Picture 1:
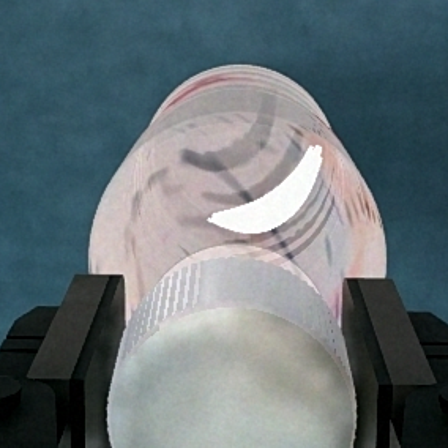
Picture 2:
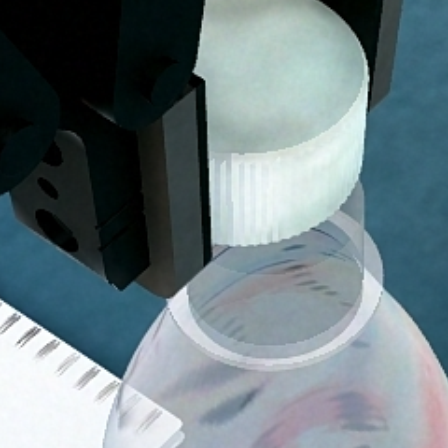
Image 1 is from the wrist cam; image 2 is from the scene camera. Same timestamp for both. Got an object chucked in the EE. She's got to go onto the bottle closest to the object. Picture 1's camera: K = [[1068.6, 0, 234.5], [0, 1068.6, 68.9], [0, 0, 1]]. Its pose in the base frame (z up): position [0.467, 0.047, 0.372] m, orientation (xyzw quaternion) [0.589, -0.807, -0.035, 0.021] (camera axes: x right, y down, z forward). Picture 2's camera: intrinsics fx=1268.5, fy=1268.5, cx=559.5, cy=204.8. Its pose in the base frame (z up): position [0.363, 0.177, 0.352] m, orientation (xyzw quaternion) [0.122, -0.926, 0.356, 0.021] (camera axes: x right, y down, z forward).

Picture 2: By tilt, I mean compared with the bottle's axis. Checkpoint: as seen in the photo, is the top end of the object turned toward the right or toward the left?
right
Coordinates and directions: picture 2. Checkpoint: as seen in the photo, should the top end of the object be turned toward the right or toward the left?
left
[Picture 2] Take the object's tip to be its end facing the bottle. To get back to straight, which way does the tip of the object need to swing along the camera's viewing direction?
Toward the camera
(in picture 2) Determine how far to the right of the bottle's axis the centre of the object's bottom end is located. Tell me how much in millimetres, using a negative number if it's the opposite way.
-3
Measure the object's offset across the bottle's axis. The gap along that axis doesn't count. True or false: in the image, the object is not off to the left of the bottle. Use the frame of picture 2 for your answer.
False
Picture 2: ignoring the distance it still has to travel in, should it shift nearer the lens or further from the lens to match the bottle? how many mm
nearer the lens, 3 mm
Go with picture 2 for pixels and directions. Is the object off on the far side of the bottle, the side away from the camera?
Yes
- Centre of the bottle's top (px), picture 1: (235, 339)
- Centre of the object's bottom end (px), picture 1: (233, 364)
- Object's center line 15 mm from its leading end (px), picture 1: (232, 414)
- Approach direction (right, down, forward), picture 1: [0.01, -0.08, 1.00]
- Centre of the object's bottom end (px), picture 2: (240, 151)
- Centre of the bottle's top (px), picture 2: (275, 273)
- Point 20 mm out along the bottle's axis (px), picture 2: (269, 185)
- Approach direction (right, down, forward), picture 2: [-0.13, 0.65, 0.75]
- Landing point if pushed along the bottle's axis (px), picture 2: (250, 260)
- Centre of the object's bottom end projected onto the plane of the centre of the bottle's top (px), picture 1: (234, 313)
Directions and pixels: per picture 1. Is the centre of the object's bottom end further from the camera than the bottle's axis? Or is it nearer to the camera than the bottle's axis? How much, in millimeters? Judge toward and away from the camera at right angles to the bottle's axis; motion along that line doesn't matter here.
Nearer, 5 mm
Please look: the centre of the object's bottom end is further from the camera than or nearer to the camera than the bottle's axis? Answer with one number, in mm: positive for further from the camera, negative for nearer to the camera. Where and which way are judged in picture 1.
-5
